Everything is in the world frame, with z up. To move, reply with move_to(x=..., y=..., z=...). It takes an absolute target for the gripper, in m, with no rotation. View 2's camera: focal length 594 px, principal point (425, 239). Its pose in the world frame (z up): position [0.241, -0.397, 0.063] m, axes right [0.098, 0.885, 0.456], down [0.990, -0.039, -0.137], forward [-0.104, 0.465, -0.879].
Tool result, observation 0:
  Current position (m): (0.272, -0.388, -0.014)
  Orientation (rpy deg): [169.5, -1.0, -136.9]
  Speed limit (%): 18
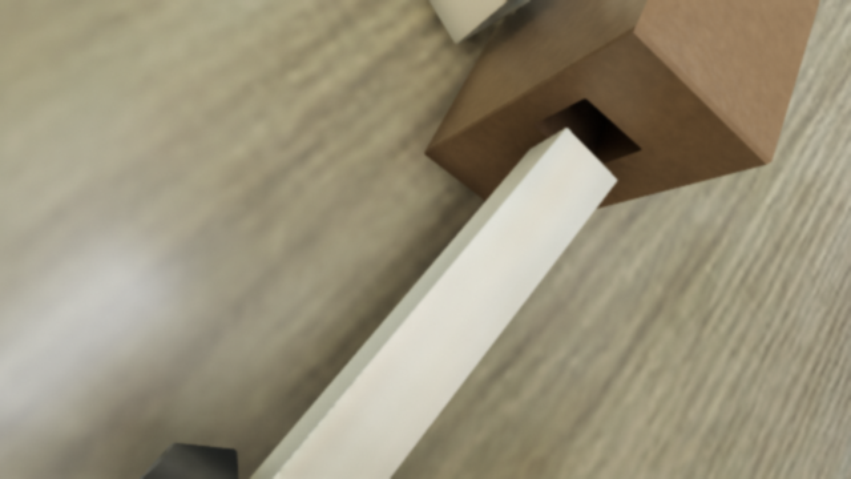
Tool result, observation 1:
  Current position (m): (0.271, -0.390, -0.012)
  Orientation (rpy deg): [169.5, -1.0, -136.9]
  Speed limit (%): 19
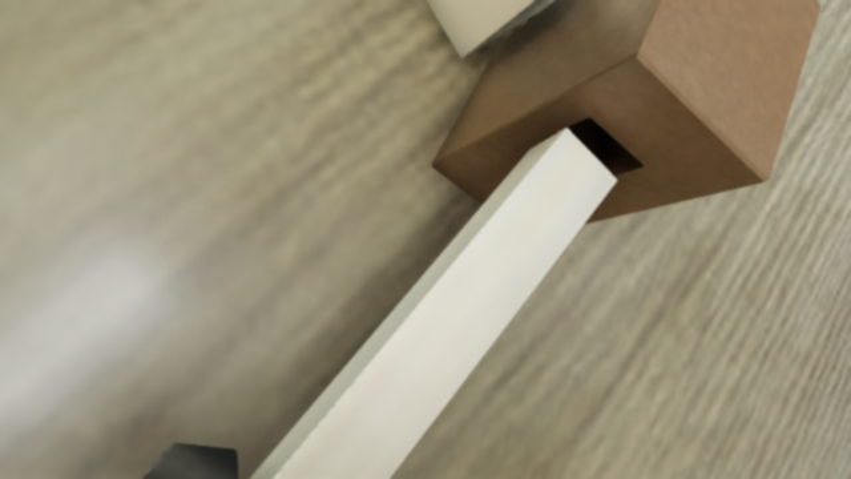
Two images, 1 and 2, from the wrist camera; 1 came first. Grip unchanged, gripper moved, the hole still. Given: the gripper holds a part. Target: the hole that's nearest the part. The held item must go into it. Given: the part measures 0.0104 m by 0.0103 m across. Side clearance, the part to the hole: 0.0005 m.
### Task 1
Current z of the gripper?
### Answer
-0.012
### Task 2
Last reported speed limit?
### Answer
19%
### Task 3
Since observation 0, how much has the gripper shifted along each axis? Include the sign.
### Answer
(-0.001, -0.002, 0.002)
